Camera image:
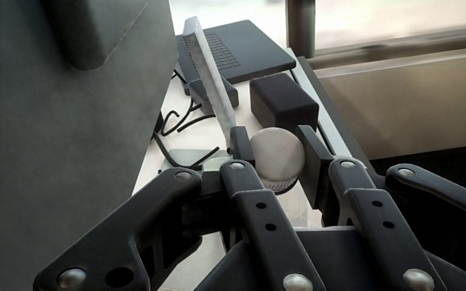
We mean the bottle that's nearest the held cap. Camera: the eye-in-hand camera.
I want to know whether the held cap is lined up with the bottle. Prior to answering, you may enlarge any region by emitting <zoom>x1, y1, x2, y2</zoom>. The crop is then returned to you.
<zoom>220, 120, 340, 240</zoom>
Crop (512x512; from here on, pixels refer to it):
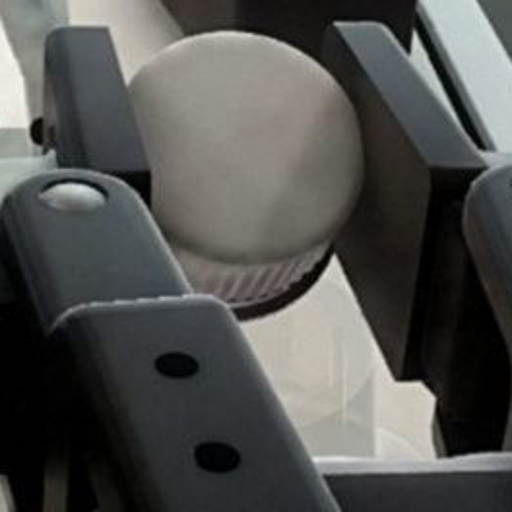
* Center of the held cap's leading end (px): (213, 204)
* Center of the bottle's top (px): (252, 347)
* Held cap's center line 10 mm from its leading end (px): (229, 166)
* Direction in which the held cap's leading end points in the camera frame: [-0.08, 0.44, 0.90]
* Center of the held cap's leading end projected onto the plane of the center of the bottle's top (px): (222, 327)

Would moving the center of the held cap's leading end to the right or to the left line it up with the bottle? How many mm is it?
3.2 mm right

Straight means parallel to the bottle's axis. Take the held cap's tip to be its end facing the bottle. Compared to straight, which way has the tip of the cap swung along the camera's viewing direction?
Away from the camera

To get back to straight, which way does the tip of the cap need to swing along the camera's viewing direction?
Toward the camera

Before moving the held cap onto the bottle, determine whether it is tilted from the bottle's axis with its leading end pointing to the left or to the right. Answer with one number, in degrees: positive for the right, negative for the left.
-11.7

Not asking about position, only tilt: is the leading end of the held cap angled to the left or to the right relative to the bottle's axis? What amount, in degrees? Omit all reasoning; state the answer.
11.7° left

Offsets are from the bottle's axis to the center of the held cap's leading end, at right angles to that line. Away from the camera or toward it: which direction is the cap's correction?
Toward the camera.

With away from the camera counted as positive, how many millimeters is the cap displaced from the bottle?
3.5 mm
